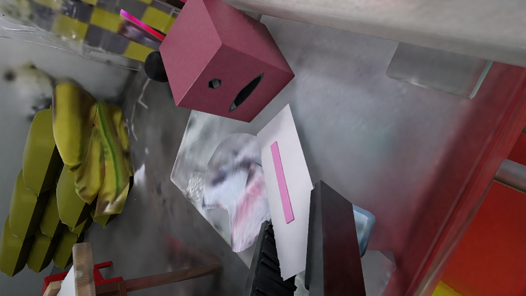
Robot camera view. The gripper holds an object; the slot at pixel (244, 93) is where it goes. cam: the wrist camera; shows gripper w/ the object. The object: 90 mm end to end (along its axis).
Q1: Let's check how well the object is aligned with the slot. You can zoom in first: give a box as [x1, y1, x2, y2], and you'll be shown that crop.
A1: [170, 30, 430, 290]
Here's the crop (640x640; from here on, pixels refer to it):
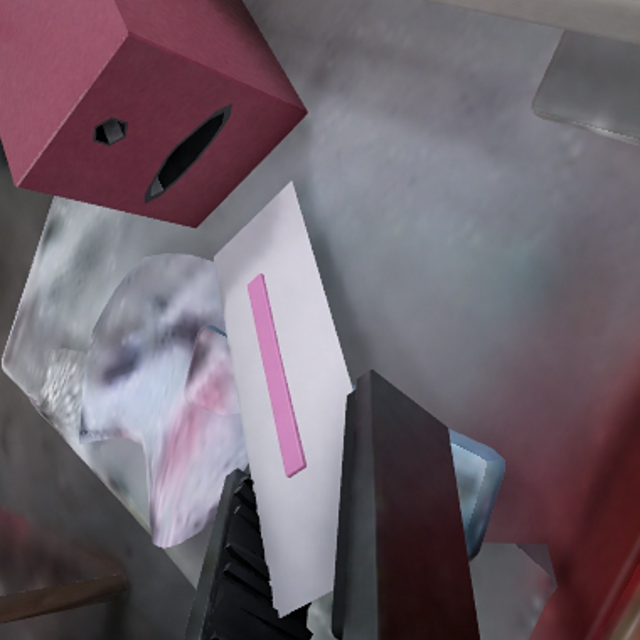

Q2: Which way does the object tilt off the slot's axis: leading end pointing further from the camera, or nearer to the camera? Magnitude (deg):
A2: further, 13 degrees

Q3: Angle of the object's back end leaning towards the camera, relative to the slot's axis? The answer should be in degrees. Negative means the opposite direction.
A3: 13

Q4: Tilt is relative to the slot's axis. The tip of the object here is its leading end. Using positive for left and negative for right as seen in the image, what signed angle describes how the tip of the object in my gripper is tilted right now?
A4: -9°

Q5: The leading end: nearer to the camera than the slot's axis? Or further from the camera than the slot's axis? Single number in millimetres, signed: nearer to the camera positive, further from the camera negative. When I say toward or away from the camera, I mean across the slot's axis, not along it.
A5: -9.8

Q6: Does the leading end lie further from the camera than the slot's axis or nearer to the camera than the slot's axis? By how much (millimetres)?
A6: further, 9.8 mm
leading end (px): (251, 220)
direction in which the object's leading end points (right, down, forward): [-0.14, -0.75, 0.65]
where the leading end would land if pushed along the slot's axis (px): (223, 164)
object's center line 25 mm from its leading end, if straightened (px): (291, 303)
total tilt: 16 degrees
